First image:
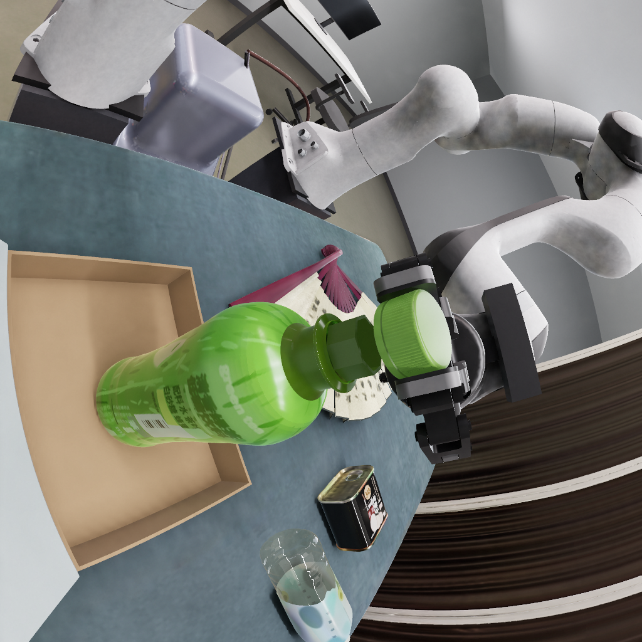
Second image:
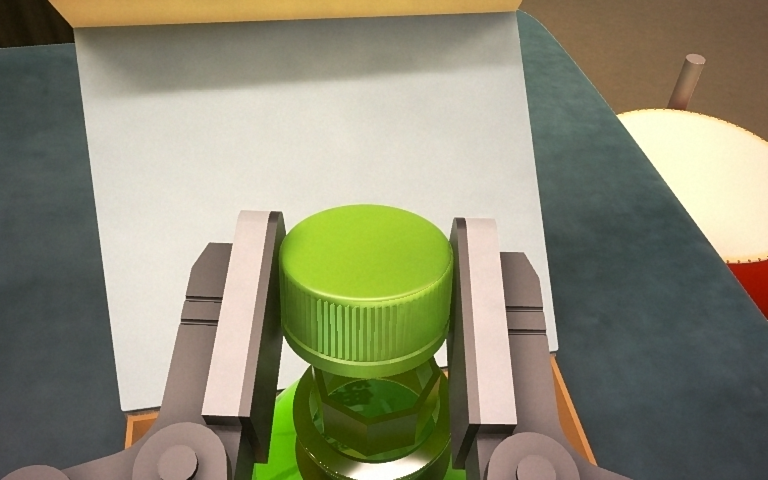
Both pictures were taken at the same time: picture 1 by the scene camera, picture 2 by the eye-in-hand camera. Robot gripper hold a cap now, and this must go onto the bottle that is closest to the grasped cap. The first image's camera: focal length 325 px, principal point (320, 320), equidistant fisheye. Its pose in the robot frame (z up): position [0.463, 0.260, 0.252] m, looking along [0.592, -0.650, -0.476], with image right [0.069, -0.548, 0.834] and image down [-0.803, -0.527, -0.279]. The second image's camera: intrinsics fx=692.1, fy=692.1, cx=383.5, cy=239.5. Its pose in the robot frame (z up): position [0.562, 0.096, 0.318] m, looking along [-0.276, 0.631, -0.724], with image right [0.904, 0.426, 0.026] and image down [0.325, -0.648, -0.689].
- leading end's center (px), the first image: (397, 340)
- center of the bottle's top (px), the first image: (369, 343)
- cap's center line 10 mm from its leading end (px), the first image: (420, 332)
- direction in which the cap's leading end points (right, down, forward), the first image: [-0.70, 0.30, 0.64]
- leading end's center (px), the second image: (365, 318)
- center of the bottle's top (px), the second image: (375, 366)
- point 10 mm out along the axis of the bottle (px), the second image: (376, 336)
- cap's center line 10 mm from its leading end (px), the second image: (366, 274)
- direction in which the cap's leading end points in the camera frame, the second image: [-0.02, 0.83, 0.56]
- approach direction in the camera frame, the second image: [-0.03, 0.69, 0.72]
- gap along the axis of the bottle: 12.2 mm
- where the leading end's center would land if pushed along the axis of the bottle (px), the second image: (365, 356)
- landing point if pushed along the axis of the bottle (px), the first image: (368, 348)
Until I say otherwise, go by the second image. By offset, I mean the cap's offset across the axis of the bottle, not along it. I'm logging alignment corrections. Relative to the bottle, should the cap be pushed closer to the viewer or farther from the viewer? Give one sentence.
It should be pushed closer to the viewer.
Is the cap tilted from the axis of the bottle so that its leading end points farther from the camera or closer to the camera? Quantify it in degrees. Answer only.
12.3 degrees closer
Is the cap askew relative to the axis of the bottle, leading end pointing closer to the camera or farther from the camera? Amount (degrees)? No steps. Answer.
12.3 degrees closer
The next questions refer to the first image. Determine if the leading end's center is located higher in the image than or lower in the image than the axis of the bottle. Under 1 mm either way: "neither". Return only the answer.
lower
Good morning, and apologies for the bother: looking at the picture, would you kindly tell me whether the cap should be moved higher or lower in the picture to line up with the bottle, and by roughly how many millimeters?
Higher, by 1.7 mm
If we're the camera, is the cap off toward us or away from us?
toward us
